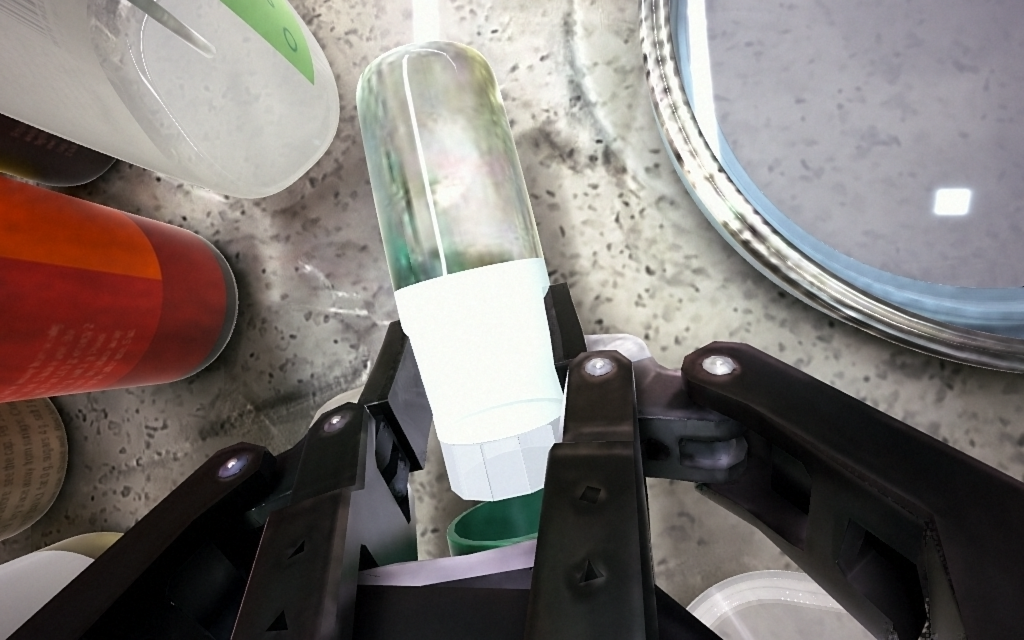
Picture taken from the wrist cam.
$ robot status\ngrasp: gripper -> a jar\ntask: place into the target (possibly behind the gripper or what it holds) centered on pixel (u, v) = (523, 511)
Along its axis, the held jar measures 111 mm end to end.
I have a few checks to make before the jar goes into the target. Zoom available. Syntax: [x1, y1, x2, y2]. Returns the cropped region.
[190, 0, 810, 620]
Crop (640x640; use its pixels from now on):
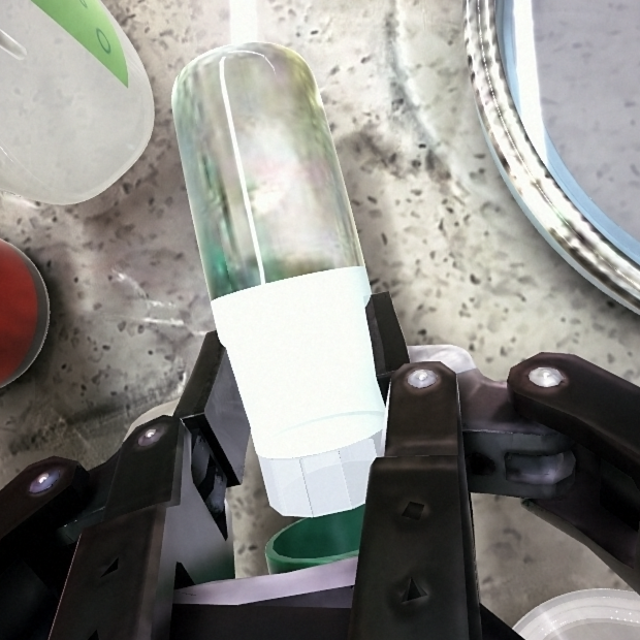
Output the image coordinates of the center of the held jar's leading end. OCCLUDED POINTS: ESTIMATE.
[335, 484]
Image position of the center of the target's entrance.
[343, 527]
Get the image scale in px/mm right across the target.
3.8
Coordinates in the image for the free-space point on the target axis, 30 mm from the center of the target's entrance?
[317, 414]
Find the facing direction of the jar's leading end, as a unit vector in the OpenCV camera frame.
[0.23, 0.97, 0.04]
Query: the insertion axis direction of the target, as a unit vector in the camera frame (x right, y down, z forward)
[0.23, 0.97, -0.11]
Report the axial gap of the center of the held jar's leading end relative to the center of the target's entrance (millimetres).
10 mm
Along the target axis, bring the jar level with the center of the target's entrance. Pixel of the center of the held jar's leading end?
[344, 523]
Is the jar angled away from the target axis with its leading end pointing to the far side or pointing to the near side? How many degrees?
far side, 8.6°
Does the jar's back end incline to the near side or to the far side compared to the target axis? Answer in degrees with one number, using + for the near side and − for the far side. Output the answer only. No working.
8.6
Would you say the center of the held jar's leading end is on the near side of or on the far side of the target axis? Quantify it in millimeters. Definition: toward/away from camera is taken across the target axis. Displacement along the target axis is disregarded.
far side, 3 mm
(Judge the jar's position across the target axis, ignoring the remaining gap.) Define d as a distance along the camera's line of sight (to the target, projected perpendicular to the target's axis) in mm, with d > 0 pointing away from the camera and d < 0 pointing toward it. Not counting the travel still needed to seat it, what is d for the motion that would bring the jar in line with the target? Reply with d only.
-3
